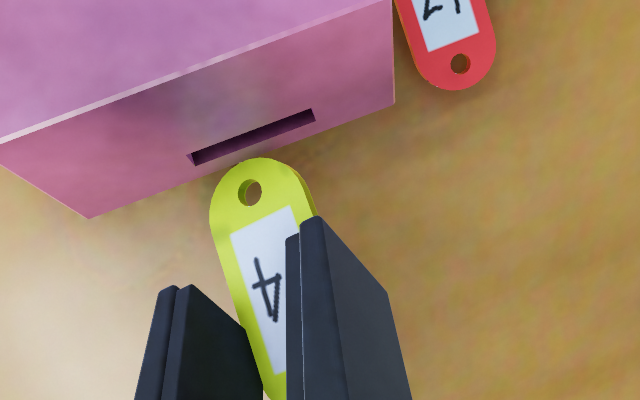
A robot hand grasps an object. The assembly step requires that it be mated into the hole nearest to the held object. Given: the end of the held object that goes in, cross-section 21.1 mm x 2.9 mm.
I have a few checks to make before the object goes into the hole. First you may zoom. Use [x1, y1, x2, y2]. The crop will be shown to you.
[110, 30, 370, 290]
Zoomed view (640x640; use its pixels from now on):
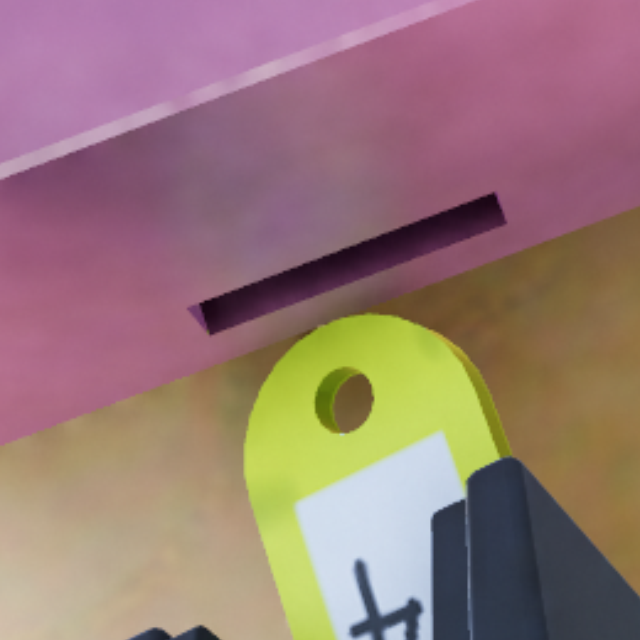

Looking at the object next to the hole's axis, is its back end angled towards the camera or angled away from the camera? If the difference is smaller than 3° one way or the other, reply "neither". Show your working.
If it were straight, the object would be seen about 67° from end-on
It's seen about 68° from end-on
Its back end leans 68 - 67 = 1° away from the camera, so its leading end points towards the camera
=> neither

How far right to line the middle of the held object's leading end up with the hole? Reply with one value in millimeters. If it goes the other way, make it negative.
3.2

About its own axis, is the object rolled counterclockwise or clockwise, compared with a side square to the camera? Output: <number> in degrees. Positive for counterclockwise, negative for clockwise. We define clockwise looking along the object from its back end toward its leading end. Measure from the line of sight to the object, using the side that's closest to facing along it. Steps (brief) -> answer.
Across its leading end, its midline runs from [275, 359] to [383, 301]
Square to the camera, that would run from [265, 351] to [391, 310]
So it's rolled about 25° counterclockwise
=> 25

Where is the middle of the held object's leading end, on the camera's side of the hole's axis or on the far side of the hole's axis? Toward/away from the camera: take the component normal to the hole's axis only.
far side

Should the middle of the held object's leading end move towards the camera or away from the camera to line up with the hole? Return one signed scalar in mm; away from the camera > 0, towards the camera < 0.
-10.3

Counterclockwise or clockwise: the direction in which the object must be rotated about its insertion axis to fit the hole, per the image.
clockwise

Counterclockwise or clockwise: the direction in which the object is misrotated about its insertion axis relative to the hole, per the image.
counterclockwise
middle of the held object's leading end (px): [328, 330]
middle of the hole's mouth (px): [350, 265]
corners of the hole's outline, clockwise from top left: [186, 308], [497, 191], [507, 224], [209, 335]
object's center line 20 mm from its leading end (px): [406, 561]
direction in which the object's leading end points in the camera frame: [-0.33, -0.90, 0.29]

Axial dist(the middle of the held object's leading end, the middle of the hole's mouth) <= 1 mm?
yes
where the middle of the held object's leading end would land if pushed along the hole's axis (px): [328, 330]
